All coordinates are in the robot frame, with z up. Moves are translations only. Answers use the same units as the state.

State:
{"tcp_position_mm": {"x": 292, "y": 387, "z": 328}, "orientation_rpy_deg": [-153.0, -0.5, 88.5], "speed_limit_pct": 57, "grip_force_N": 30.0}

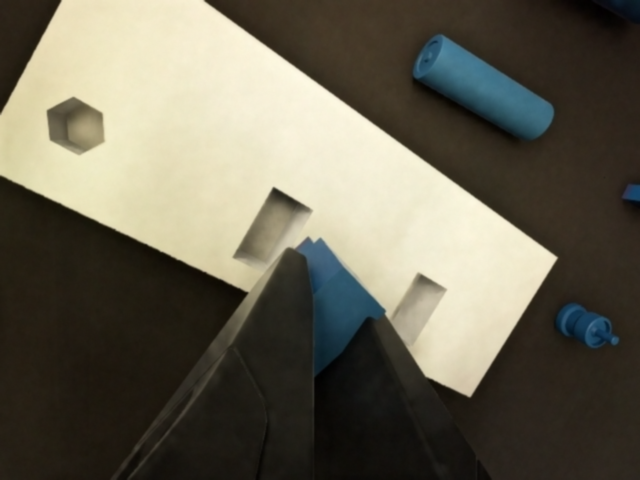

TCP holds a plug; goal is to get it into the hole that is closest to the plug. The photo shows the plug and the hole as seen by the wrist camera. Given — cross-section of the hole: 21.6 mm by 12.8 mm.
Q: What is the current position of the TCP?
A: {"x": 292, "y": 387, "z": 328}

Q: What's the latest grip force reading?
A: 30.0 N

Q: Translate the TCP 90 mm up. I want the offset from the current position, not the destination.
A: {"x": 0, "y": 0, "z": 90}
